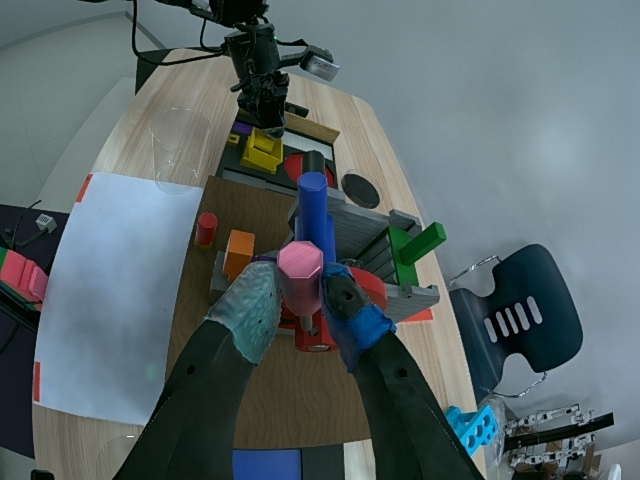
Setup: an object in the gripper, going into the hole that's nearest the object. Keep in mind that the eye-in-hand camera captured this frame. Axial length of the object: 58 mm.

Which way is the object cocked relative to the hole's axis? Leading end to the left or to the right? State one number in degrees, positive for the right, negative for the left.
-12

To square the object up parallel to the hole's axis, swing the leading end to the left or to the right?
right

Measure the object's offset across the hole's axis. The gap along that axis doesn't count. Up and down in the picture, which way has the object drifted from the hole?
Down

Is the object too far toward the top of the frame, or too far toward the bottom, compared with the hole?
Too far toward the bottom

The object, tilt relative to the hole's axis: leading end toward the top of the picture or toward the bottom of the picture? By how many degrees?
2° down

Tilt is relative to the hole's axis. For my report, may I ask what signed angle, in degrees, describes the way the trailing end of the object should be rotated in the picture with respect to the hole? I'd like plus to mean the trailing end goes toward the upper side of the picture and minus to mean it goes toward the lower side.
-2°

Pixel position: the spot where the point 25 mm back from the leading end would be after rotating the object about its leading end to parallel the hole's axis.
(290, 309)

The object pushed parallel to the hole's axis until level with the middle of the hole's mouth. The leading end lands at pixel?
(312, 333)

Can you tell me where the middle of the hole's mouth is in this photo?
(312, 330)

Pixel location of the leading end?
(306, 327)

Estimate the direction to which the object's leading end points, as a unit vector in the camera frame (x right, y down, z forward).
[-0.01, 0.59, 0.81]
